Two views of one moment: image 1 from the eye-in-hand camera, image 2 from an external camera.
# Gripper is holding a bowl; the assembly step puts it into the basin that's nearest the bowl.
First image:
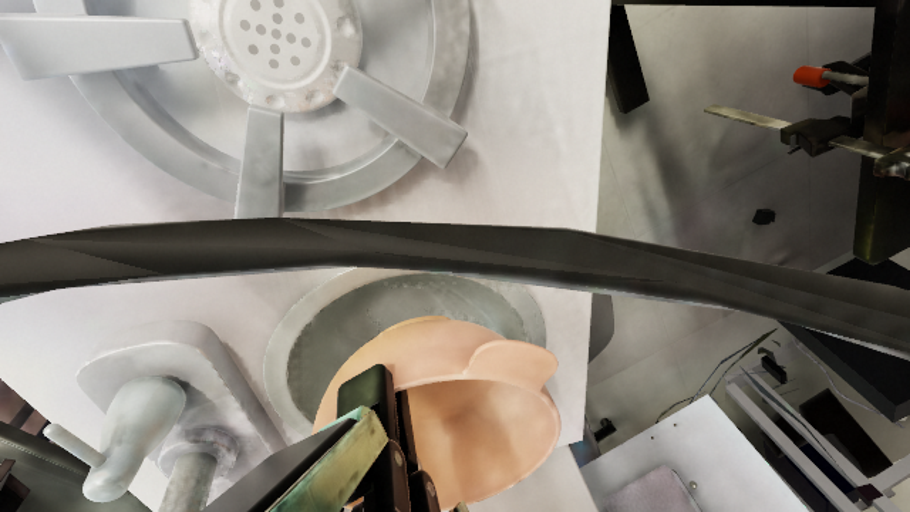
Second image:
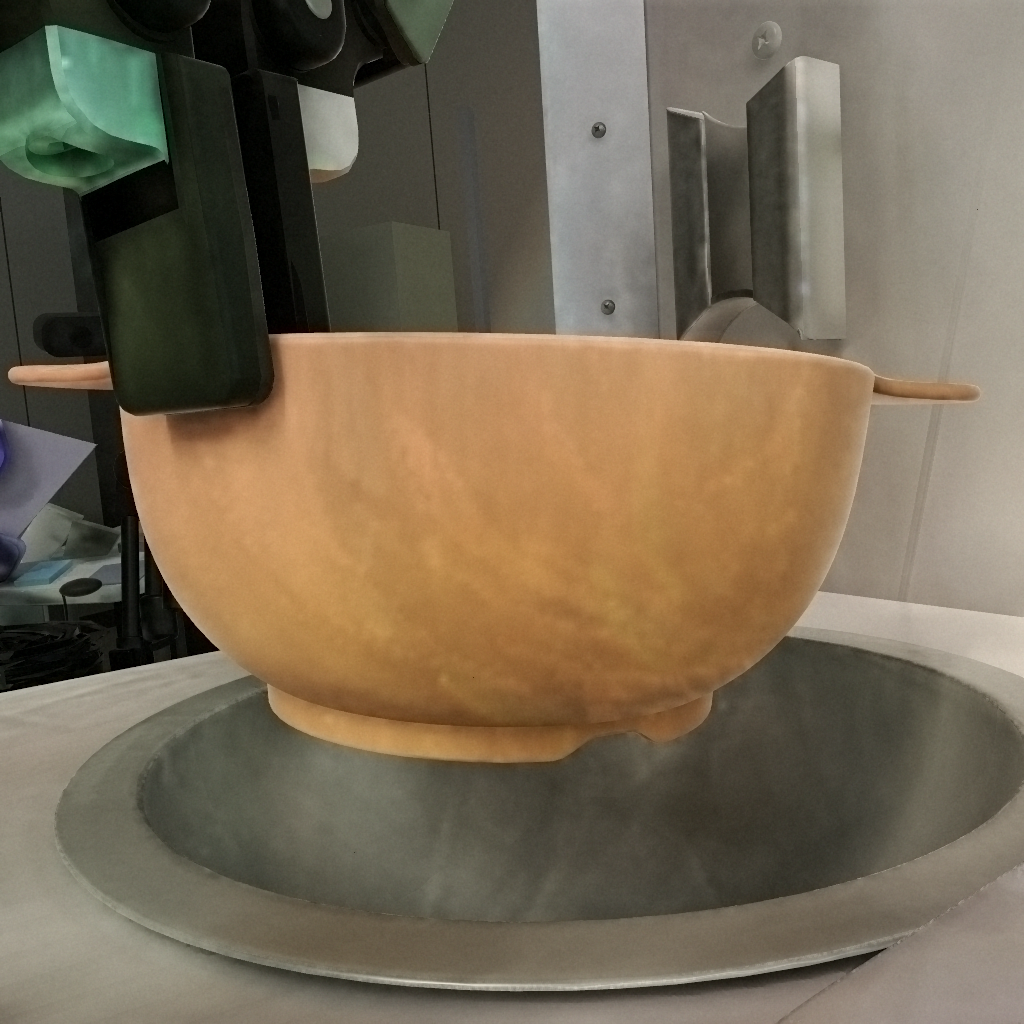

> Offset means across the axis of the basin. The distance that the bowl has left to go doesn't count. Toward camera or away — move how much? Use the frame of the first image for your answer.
11.8 mm away from the camera.
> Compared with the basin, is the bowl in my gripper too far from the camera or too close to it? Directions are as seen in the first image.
It's too close to the camera.
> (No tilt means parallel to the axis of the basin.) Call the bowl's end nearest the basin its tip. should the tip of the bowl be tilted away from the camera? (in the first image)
yes
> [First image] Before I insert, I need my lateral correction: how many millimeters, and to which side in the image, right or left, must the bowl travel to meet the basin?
7.5 mm, left
